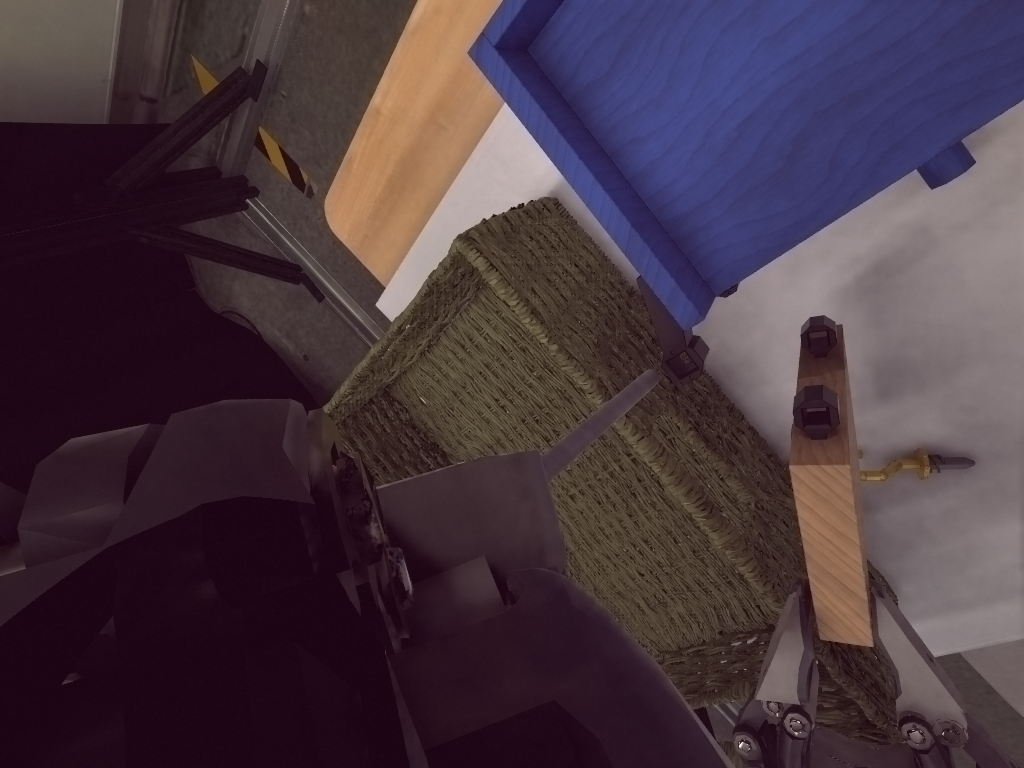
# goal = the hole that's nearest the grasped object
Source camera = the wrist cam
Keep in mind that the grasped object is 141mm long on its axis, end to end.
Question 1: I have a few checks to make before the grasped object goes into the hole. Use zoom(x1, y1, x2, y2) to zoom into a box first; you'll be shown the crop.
zoom(590, 310, 710, 430)
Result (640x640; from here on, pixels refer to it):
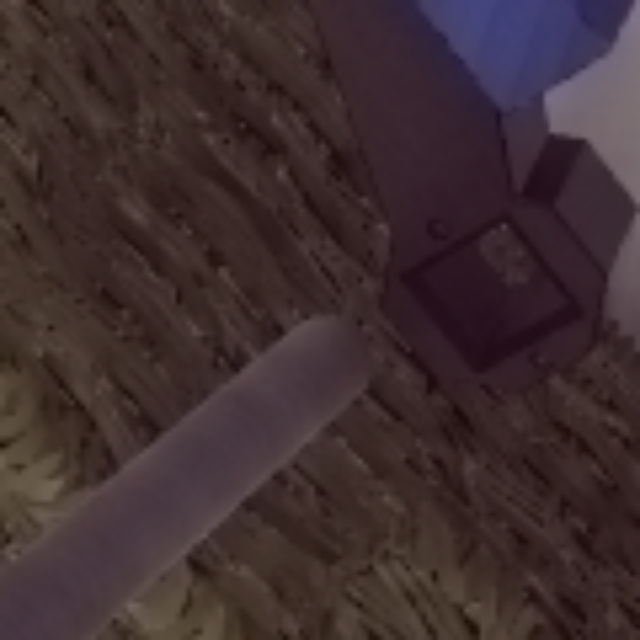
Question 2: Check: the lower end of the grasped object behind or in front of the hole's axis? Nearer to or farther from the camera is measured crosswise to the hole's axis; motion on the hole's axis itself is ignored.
Behind
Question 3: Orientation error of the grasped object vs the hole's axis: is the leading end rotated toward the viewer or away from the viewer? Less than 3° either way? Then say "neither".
Away
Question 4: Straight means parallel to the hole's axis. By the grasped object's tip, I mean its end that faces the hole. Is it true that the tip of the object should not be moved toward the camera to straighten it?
No
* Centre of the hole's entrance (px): (492, 294)
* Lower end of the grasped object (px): (348, 342)
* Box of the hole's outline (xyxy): [410, 221, 576, 365]
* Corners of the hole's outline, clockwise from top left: (410, 276), (506, 221), (576, 312), (478, 365)
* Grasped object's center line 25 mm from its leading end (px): (207, 464)
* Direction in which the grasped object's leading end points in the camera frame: [0.55, -0.31, 0.78]
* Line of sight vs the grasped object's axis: 26°
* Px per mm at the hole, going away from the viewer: 13.7
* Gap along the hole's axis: 3 mm
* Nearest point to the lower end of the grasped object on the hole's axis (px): (482, 315)
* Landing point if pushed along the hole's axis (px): (360, 322)
